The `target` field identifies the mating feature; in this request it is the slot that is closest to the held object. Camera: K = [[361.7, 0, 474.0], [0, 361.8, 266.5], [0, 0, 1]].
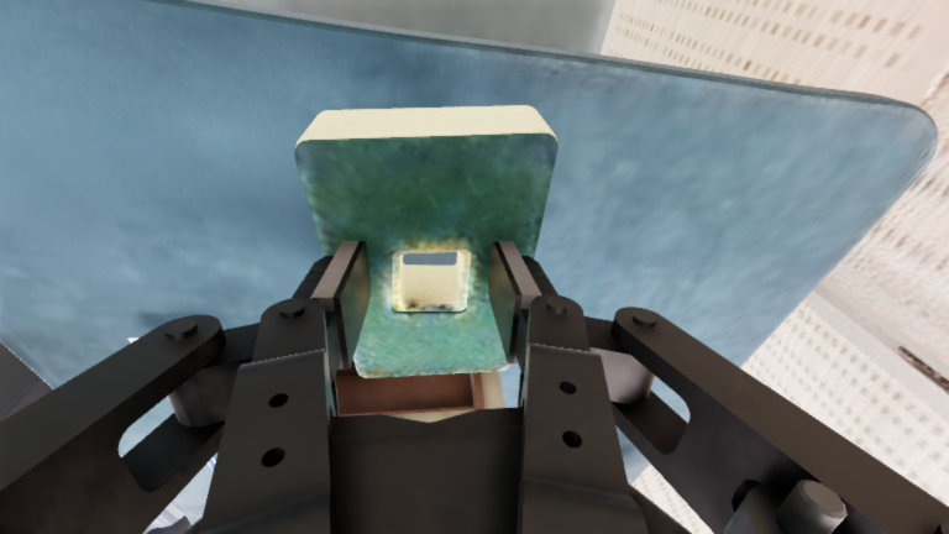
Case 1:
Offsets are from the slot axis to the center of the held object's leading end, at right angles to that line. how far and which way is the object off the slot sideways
16.6 mm right
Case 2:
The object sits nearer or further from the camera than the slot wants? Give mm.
Further, 4.3 mm.
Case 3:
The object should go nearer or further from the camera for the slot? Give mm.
Nearer, 4.3 mm.
